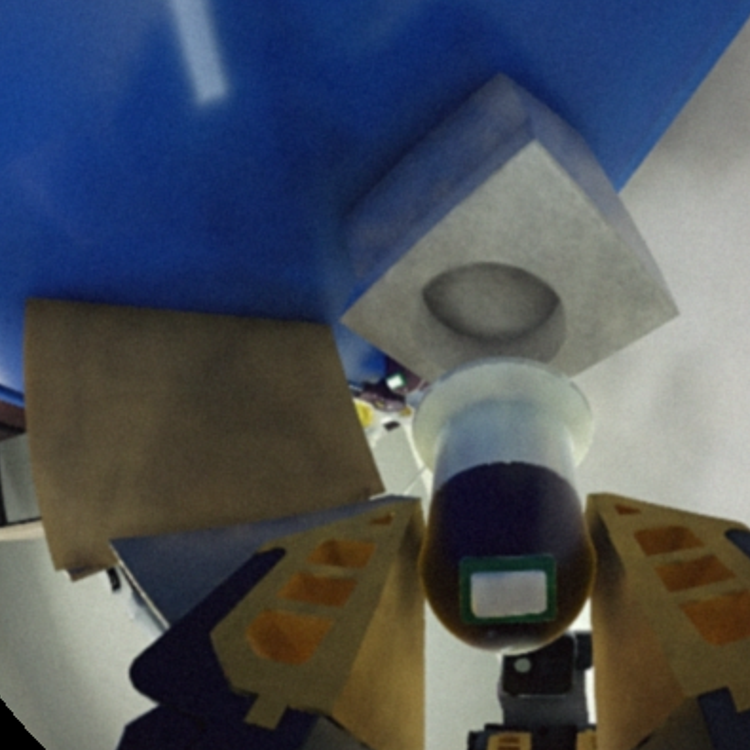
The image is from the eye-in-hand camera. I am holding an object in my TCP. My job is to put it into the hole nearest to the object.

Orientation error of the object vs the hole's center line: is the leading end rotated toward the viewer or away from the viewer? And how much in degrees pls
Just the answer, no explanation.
Away, 16°
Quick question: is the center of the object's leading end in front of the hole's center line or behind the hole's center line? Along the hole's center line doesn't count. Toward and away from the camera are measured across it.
Behind
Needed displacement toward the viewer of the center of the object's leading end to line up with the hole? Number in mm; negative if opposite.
7
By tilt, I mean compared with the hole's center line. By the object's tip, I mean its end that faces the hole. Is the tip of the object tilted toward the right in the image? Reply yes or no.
no
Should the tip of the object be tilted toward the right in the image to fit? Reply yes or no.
yes
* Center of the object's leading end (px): (502,433)
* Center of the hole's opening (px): (487,329)
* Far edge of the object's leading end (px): (499,493)
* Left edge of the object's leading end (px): (412,429)
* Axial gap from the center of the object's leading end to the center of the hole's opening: 34 mm
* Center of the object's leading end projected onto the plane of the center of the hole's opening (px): (505,346)
